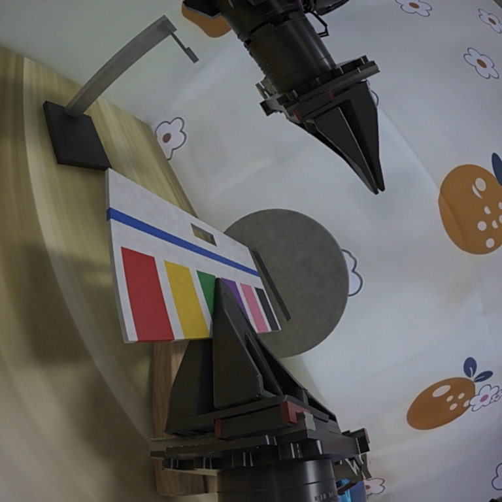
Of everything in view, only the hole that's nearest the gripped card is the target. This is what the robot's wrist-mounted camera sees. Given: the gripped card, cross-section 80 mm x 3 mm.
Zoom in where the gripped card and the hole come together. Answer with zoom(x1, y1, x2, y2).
zoom(10, 192, 320, 502)
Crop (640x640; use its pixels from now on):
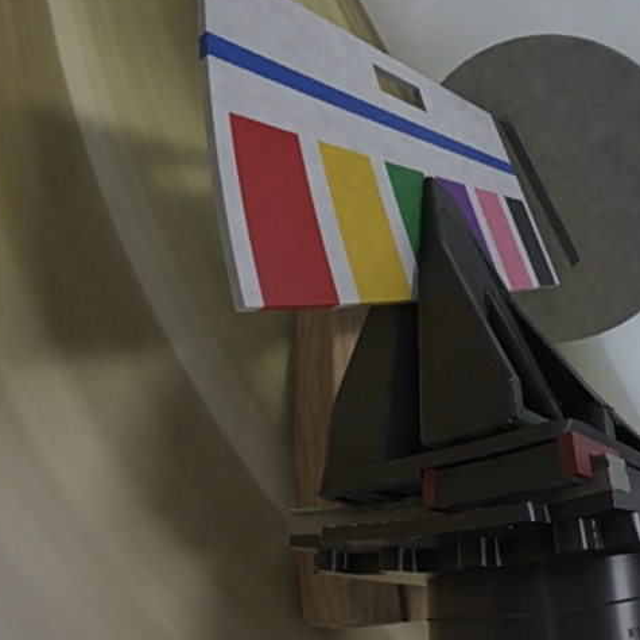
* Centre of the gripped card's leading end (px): (520, 196)
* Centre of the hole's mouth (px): (539, 189)
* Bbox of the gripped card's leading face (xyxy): [485, 115, 559, 286]
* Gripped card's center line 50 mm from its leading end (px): (463, 180)
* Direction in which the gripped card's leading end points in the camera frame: [0.42, 0.24, 0.88]

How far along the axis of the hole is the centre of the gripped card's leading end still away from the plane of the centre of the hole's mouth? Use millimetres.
Can't tell exactly at this size: about 14 to 41 mm. A closer look would help.
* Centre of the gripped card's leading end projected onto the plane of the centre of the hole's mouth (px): (542, 194)
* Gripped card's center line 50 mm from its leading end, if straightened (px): (476, 202)
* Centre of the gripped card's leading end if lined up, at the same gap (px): (516, 191)

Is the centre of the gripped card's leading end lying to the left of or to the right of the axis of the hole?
Right

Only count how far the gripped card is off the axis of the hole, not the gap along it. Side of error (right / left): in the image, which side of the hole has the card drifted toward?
Right

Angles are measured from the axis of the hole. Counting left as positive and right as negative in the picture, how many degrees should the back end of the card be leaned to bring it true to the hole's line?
-6°

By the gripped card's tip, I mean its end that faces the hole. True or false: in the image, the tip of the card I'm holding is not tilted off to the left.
True

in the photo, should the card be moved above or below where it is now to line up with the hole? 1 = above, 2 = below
1

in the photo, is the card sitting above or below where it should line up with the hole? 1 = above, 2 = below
2

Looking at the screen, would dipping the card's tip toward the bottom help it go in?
No

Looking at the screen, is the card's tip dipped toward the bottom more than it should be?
Yes

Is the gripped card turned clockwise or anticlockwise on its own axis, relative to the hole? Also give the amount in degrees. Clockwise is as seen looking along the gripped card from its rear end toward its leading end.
Clockwise, 1 deg
